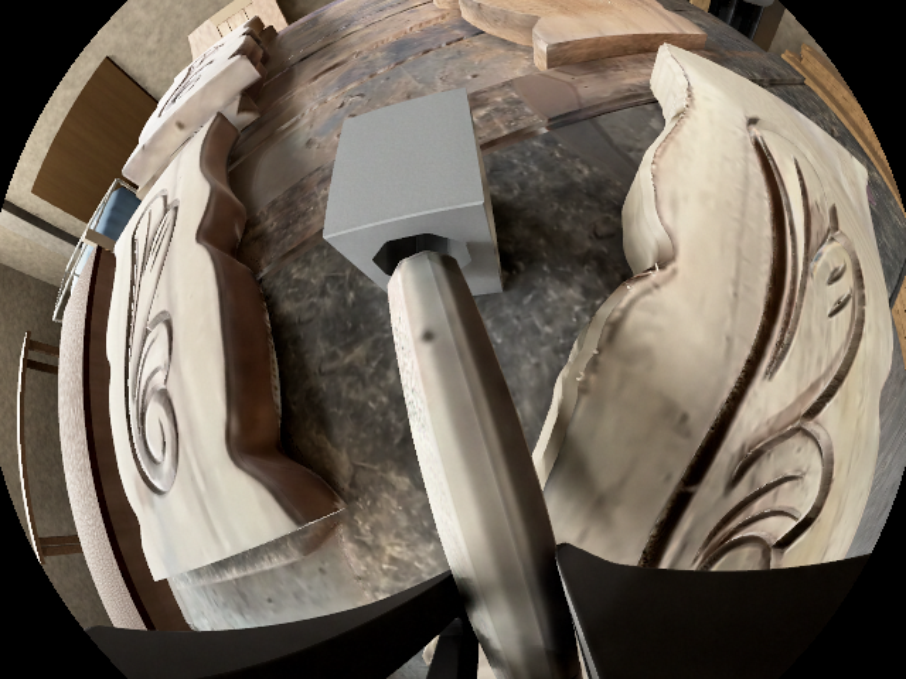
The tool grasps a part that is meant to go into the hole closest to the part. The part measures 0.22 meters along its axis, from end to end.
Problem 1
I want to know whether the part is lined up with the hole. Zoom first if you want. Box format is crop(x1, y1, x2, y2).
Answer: crop(210, 210, 590, 590)
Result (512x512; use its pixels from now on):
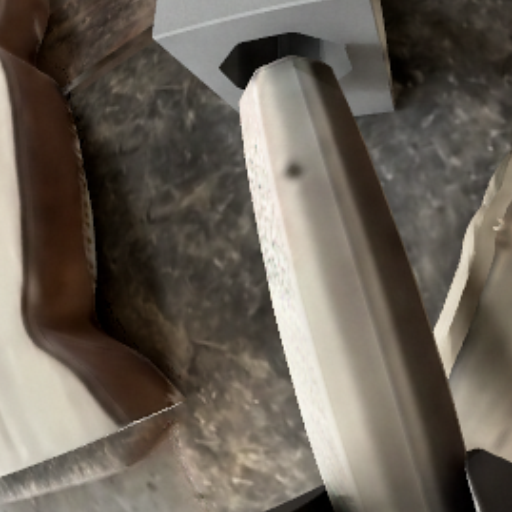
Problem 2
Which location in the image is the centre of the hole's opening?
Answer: (286, 68)
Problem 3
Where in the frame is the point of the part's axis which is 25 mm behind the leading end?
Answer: (313, 177)
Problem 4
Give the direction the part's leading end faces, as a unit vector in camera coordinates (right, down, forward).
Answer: [-0.26, -0.85, 0.46]
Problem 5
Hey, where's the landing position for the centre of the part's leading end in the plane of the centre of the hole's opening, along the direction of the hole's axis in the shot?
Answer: (286, 64)
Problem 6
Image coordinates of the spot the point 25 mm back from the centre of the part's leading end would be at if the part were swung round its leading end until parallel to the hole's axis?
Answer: (291, 191)
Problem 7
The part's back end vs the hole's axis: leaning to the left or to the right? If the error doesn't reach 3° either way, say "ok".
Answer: Right
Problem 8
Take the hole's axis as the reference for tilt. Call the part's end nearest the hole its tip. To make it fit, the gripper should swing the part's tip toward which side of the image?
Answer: Right
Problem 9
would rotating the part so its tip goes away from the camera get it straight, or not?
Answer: no
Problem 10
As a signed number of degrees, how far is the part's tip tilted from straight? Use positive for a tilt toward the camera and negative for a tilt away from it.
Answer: -15°
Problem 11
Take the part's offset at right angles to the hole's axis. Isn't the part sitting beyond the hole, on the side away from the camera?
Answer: No
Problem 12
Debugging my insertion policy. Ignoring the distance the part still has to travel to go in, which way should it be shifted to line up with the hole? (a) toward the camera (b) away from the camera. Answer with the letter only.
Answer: b
